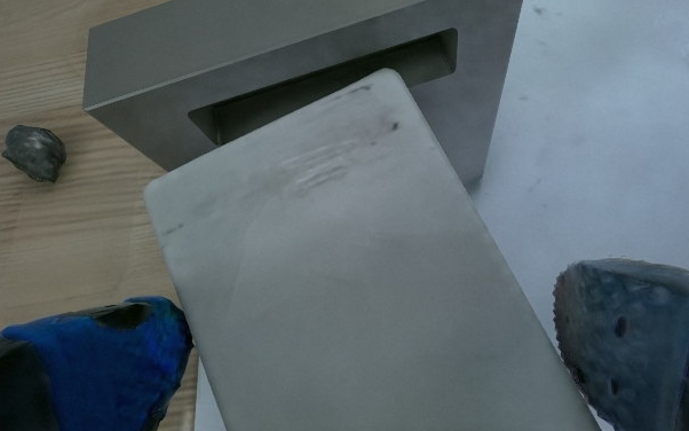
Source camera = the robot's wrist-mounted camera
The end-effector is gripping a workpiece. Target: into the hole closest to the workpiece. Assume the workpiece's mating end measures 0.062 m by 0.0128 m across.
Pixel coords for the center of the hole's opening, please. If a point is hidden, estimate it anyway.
[325, 92]

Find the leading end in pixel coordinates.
[273, 131]

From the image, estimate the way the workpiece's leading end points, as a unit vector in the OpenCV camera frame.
[-0.43, -0.87, 0.22]

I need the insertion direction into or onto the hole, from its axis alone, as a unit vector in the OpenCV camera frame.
[-0.22, -0.88, 0.42]

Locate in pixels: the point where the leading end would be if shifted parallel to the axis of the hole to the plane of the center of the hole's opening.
[268, 105]

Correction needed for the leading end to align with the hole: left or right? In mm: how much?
Right, 14.0 mm

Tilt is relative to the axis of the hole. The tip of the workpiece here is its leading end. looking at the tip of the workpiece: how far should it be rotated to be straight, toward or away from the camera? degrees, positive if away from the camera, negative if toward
+10°

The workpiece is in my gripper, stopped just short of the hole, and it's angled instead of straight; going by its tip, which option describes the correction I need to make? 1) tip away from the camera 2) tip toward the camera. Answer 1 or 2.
1

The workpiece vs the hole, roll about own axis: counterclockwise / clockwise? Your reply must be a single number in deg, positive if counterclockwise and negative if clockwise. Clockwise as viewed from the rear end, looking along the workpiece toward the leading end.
-3

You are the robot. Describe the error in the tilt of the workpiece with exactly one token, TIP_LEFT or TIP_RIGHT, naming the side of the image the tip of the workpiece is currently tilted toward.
TIP_LEFT

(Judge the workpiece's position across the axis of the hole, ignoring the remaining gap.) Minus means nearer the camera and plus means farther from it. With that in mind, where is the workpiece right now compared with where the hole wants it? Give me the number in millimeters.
+1.1 mm

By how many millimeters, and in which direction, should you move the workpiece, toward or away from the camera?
1.1 mm toward the camera
